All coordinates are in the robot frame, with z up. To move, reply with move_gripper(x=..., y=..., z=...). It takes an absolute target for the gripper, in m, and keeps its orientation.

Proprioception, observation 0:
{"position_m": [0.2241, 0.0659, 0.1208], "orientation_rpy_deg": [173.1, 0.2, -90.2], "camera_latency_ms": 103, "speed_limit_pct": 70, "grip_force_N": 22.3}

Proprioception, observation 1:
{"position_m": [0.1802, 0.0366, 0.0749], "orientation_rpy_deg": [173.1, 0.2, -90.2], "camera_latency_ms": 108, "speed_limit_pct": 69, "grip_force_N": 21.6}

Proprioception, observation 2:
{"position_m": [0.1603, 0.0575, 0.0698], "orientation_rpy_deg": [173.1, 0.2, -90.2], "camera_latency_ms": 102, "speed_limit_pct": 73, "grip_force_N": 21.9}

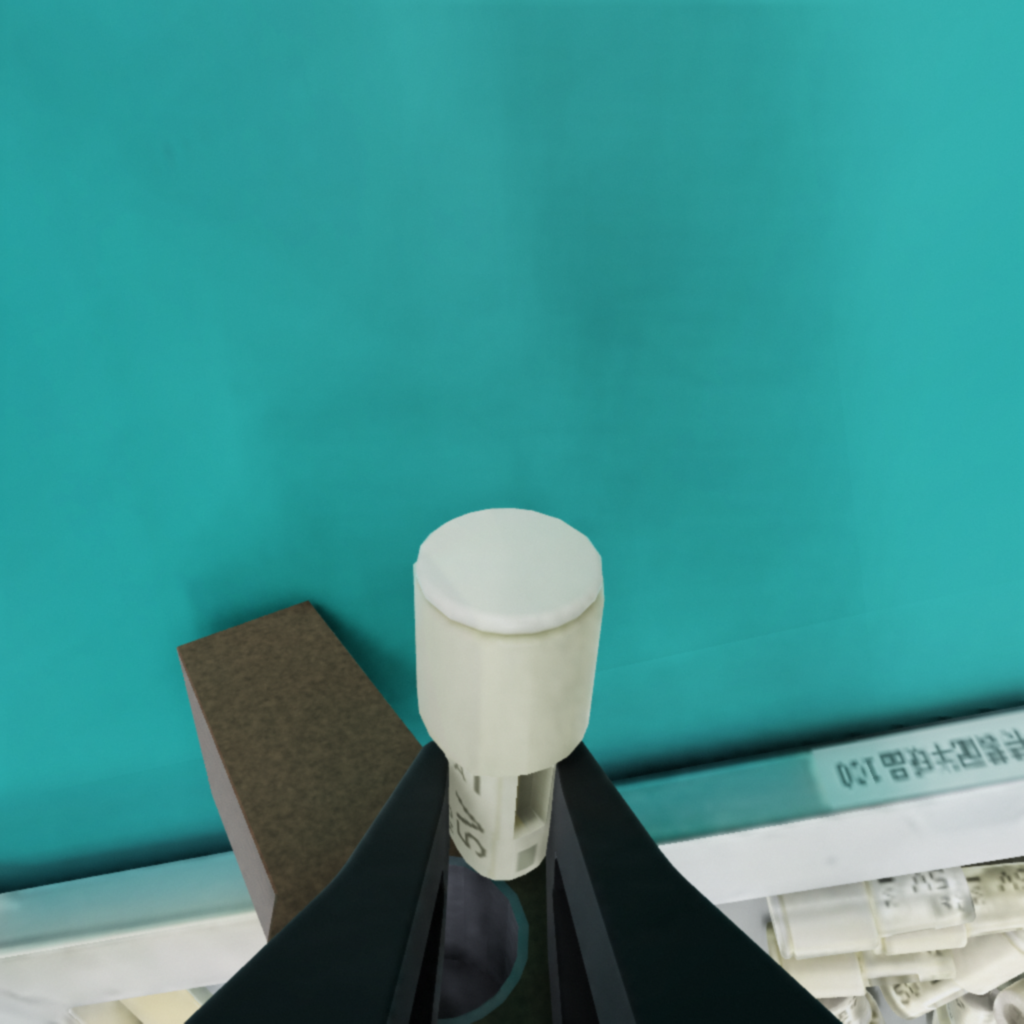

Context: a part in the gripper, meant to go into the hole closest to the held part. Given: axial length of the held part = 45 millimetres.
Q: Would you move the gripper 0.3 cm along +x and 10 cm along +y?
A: move_gripper(x=0.1633, y=0.1575, z=0.0698)
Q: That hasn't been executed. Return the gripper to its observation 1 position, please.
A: move_gripper(x=0.1802, y=0.0366, z=0.0749)
